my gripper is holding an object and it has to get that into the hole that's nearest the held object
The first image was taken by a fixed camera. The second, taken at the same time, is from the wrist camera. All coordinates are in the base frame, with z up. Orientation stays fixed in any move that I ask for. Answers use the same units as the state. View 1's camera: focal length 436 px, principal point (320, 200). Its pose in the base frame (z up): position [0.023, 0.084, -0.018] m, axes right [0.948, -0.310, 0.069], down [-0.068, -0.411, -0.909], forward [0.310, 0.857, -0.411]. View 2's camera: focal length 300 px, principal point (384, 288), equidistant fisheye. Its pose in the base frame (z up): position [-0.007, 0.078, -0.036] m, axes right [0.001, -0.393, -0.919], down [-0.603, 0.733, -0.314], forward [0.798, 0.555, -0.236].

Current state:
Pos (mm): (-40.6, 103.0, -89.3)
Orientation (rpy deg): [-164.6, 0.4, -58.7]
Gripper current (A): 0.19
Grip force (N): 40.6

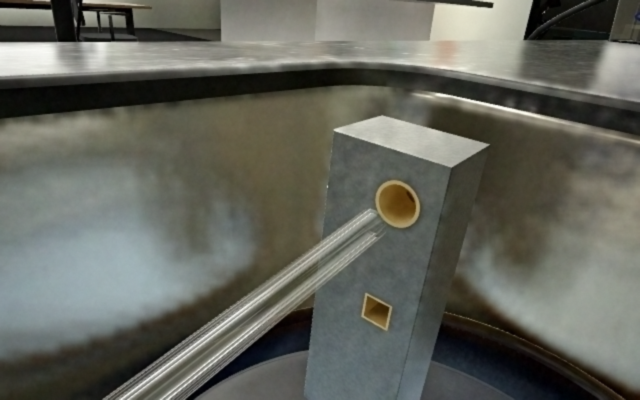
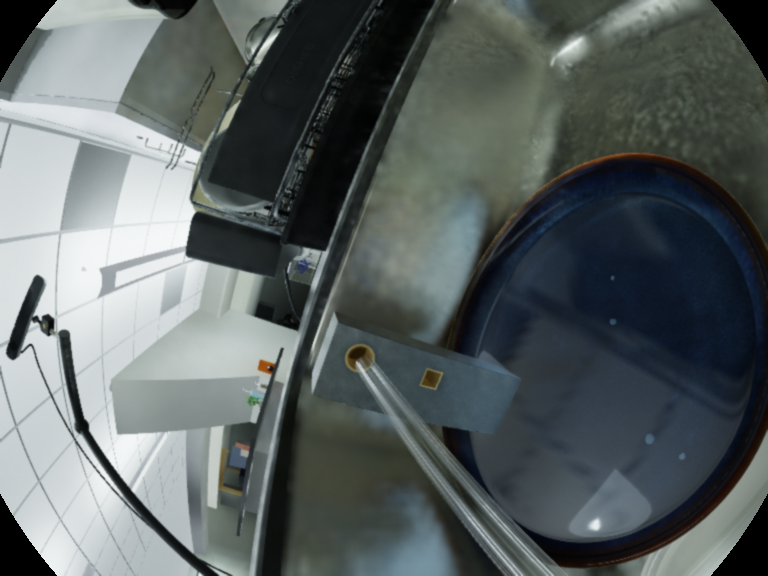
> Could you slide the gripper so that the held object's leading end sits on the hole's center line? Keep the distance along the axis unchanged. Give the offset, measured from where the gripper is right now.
(-1.6, 2.4, -1.6)
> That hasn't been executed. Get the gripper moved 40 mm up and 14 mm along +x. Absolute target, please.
(-26.6, 103.0, -49.3)
